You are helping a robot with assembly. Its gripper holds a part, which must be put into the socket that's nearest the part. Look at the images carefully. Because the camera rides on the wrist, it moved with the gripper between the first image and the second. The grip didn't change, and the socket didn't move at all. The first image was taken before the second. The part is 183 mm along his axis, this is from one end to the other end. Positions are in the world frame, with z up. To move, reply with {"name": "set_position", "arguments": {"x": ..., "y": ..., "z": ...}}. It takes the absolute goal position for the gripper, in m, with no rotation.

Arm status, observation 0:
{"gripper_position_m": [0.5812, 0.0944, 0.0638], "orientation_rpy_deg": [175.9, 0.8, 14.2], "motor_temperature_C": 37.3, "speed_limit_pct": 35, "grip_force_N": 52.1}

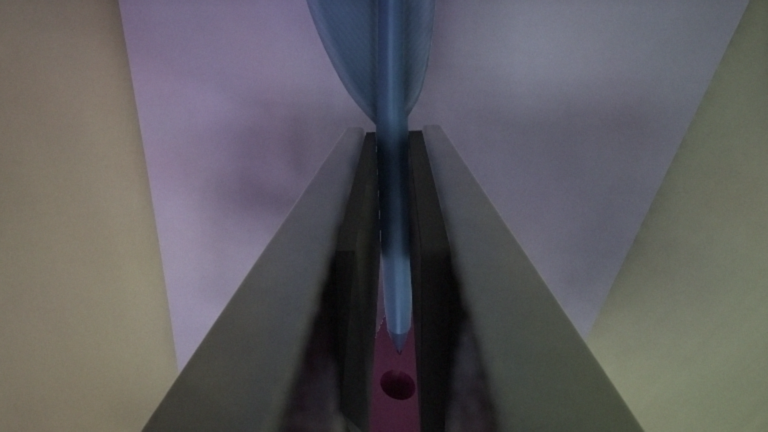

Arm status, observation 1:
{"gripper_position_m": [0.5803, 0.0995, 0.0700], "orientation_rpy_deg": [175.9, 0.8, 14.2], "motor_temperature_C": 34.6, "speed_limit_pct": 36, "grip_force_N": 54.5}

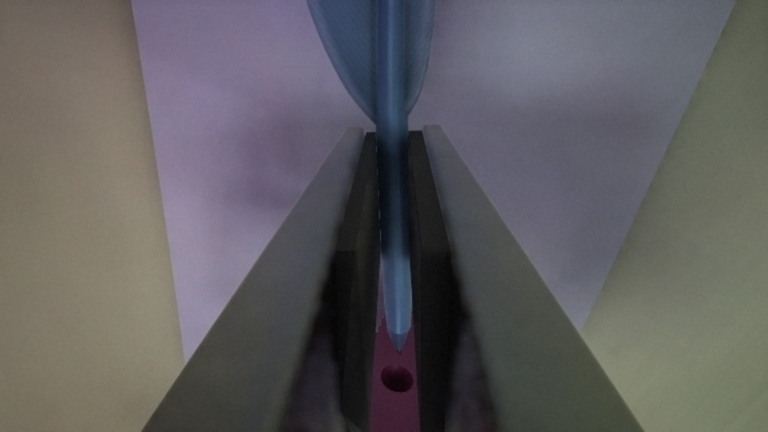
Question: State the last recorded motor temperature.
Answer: 34.6 C
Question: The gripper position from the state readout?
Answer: [0.5803, 0.0995, 0.0700]
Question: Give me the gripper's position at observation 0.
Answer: [0.5812, 0.0944, 0.0638]
